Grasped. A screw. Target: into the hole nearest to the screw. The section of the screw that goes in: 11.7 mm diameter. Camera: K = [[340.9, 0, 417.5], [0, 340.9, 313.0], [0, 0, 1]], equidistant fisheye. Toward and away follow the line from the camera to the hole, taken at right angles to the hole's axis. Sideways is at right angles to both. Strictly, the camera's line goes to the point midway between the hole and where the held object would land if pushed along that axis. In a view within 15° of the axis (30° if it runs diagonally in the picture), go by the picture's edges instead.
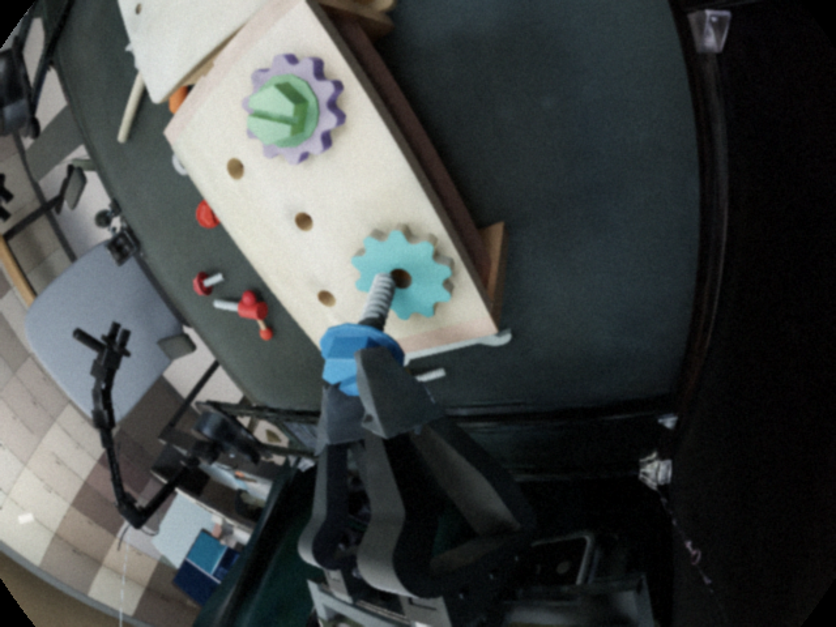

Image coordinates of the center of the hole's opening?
(400, 279)
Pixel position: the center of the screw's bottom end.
(384, 280)
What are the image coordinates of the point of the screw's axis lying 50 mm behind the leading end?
(358, 361)
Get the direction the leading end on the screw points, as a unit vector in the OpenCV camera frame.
[0.14, -0.70, 0.70]
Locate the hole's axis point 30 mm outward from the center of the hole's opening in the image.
(379, 317)
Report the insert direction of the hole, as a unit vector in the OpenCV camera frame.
[0.26, -0.63, 0.74]
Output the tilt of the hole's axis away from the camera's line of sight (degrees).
39°
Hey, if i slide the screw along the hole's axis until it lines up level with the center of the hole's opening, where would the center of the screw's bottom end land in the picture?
(387, 275)
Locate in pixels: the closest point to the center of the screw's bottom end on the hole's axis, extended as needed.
(397, 283)
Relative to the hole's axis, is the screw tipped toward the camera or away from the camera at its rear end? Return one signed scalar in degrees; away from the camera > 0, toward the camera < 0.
+1
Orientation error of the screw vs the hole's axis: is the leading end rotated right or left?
left
